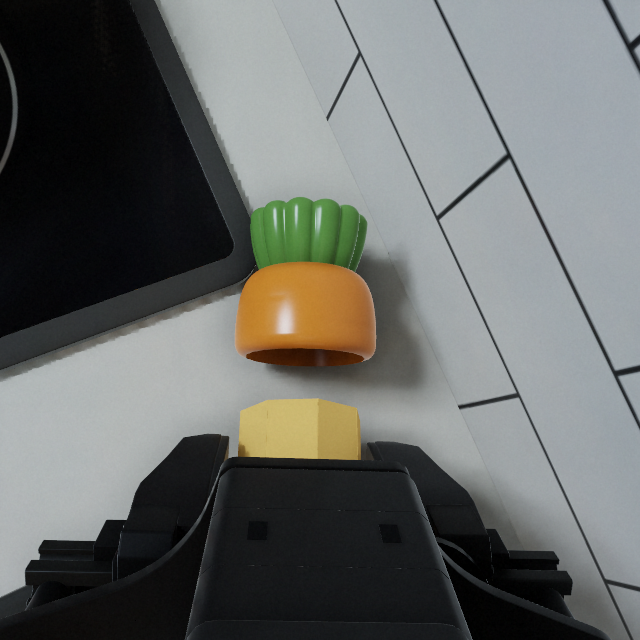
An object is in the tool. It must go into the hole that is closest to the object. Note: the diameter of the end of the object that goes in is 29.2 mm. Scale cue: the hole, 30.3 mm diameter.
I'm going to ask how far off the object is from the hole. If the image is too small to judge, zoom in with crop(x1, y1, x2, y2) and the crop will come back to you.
crop(180, 250, 400, 470)
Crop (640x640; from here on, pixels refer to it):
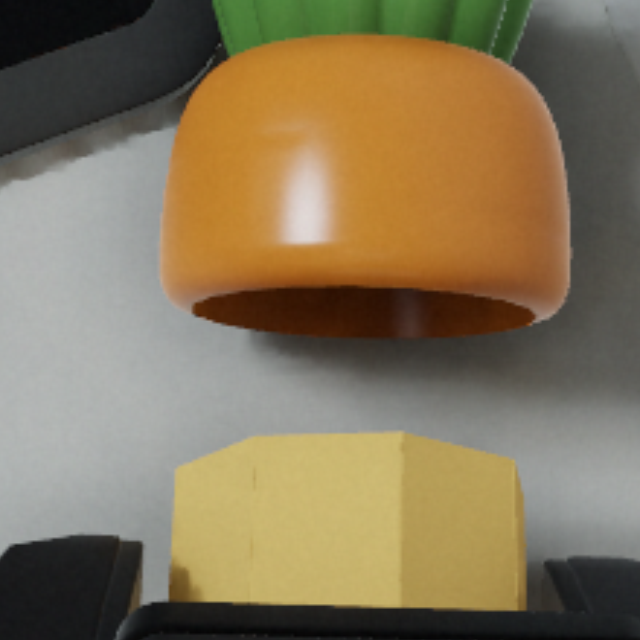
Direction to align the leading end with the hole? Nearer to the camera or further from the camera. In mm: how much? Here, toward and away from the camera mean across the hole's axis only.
Nearer, 0.1 mm
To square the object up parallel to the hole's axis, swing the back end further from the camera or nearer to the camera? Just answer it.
Further
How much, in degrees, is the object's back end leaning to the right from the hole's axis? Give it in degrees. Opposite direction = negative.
0
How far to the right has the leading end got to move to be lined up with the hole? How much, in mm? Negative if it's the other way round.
0.5
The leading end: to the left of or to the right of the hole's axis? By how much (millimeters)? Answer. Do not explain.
Left, 0.5 mm
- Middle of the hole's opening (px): (363, 313)
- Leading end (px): (354, 482)
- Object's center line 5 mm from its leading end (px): (352, 538)
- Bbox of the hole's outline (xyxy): [191, 285, 536, 337]
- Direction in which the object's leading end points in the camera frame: [0.01, -0.92, 0.40]
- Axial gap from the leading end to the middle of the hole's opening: 14.9 mm
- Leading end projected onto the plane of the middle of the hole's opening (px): (358, 313)
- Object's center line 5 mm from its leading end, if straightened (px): (352, 540)
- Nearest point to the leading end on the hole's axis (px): (359, 482)
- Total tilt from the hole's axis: 12°
